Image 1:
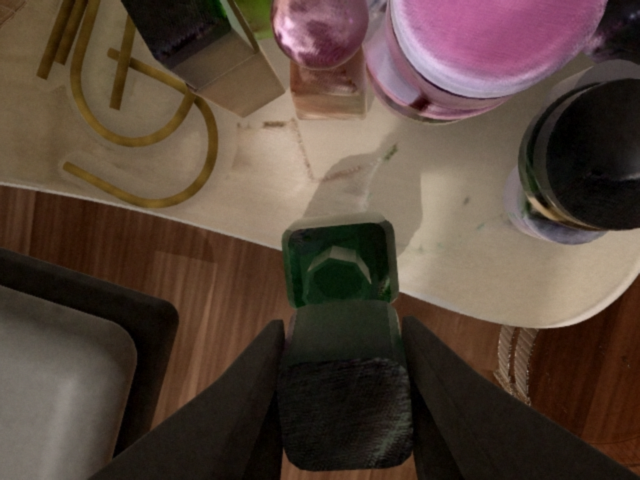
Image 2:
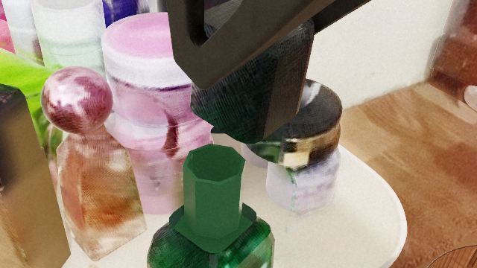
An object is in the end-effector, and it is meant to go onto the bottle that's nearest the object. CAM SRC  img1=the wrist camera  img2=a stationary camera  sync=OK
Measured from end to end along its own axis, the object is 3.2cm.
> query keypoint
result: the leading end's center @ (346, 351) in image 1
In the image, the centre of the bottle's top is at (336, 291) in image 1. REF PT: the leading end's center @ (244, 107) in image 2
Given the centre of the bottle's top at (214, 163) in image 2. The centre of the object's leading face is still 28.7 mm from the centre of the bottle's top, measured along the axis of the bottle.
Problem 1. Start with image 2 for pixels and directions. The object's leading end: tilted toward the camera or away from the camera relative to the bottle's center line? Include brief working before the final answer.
Leading end at (244, 107)
10 mm back along its center line: (248, 82)
If it were straight, that would be at (246, 81)
The difference has a component of 0.8 px toward the camera
At about 1.59 px/mm, that's 0.8 / 1.59 = 0.5 mm
Its back end leans asin(0.5 / 10) = 3° that way, so its leading end points away from the camera
Final answer: away
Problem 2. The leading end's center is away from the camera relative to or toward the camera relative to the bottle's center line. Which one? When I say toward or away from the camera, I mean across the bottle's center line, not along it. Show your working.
Image 2: leading end at (244, 107), bottle at (214, 163)
Image 1: leading end at (346, 351), bottle at (336, 291)
Let g be the gap along the axis, d the offset away from image 2's camera, and s the offset to the right in image 2
s ≈ 9.7 mm
In image 2 it looks 18.7 mm out along the axis: 0.76 g + 0.65 d - 0.02 s = 18.7
In image 1 it looks 15.8 mm out along the axis: 0.24 g - 0.76 d + 0.6 s = 15.8
Solving: g = 28.4 mm, d = -4.2 mm
Final answer: toward
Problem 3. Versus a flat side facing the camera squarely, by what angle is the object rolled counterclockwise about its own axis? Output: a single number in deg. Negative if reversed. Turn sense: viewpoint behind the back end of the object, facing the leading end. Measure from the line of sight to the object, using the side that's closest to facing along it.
-34
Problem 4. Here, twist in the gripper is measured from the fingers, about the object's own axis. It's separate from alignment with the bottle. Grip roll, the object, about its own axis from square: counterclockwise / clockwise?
counterclockwise
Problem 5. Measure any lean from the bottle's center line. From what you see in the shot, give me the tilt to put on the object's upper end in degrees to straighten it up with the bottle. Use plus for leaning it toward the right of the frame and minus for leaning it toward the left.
-3°
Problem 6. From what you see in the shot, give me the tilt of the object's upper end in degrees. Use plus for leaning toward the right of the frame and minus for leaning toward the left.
3°
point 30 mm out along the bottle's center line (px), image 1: (332, 317)
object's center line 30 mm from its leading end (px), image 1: (345, 411)
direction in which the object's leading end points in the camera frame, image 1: [0.06, -0.20, 0.98]
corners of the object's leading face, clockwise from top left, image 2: (181, 106), (240, 73), (305, 108), (250, 149)
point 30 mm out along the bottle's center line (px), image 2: (216, 95)
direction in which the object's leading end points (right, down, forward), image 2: [-0.11, 0.76, 0.64]
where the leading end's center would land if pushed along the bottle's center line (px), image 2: (240, 171)
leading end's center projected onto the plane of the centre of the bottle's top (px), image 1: (347, 320)
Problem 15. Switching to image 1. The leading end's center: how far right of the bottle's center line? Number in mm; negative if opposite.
4.5
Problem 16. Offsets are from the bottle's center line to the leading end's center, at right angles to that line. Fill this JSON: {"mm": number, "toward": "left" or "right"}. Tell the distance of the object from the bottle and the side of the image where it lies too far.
{"mm": 4.5, "toward": "right"}
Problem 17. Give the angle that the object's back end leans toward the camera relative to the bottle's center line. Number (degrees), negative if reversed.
-4
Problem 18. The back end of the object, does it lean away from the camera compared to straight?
Yes
